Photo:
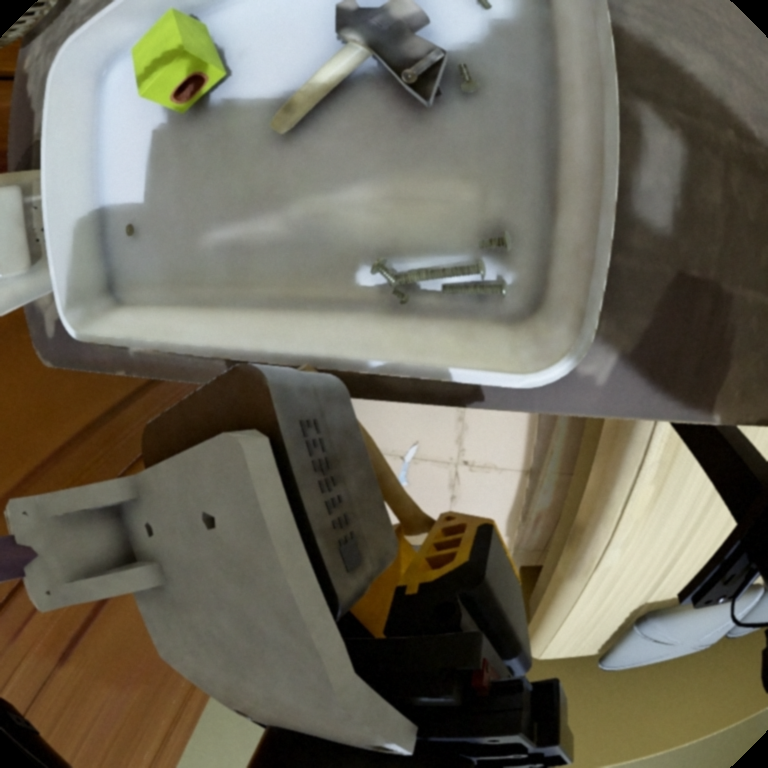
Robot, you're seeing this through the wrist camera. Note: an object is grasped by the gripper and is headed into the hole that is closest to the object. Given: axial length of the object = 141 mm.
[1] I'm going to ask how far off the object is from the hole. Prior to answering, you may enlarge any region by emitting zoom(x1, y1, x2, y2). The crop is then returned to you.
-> zoom(40, 50, 510, 520)
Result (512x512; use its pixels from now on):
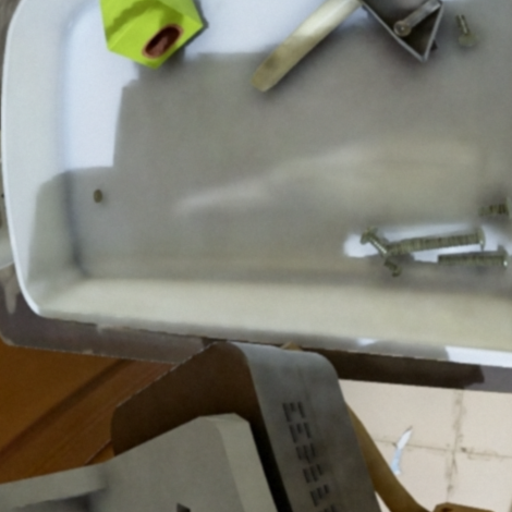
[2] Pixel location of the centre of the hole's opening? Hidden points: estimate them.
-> (162, 41)
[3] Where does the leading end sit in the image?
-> (284, 346)
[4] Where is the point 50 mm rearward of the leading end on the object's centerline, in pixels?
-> (370, 464)
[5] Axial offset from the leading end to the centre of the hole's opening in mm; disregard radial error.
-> 124.5 mm
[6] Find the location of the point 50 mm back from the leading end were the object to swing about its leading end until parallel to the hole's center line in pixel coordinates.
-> (358, 494)
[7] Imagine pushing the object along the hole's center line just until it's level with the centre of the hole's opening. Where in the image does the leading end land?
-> (164, 47)
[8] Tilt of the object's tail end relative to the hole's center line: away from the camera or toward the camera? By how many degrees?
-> away, 15°
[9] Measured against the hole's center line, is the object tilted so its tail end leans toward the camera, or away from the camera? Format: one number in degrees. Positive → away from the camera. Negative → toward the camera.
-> 15
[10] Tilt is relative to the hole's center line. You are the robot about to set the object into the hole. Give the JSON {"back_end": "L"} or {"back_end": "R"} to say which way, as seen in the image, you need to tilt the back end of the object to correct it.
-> {"back_end": "L"}
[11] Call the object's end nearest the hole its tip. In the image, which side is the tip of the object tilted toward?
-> Left
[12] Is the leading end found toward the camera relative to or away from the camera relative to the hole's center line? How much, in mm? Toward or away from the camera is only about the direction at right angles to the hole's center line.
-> away, 3.6 mm
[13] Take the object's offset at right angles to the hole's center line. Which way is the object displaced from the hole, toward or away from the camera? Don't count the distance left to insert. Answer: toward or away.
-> away
